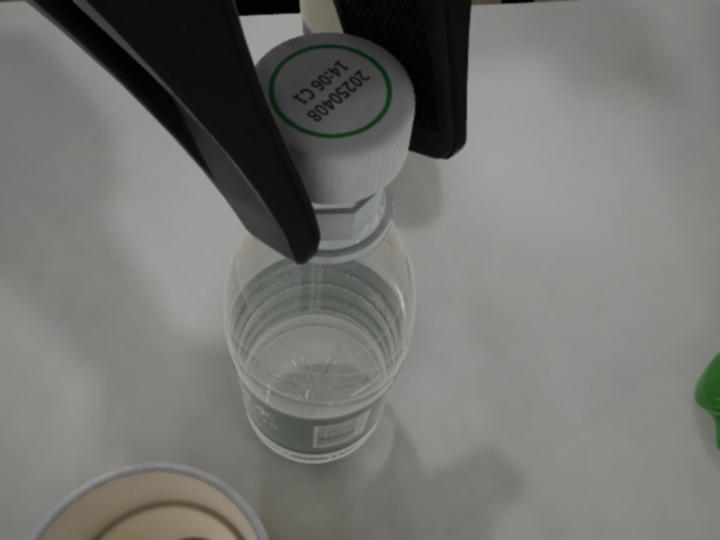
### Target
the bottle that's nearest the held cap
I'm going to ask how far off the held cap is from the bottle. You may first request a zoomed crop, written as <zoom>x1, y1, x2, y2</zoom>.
<zoom>160, 30, 460, 330</zoom>
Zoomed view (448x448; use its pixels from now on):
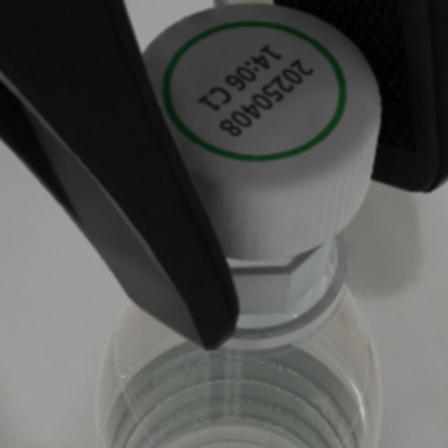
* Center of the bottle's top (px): [251, 203]
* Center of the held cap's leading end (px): [253, 164]
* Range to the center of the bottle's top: 14.7 cm
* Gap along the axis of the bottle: 13.2 mm
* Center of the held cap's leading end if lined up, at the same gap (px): [254, 143]
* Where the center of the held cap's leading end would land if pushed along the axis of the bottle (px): [250, 222]
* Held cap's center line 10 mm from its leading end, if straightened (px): [256, 112]
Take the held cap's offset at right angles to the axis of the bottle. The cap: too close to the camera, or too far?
Too close
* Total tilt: 1 deg
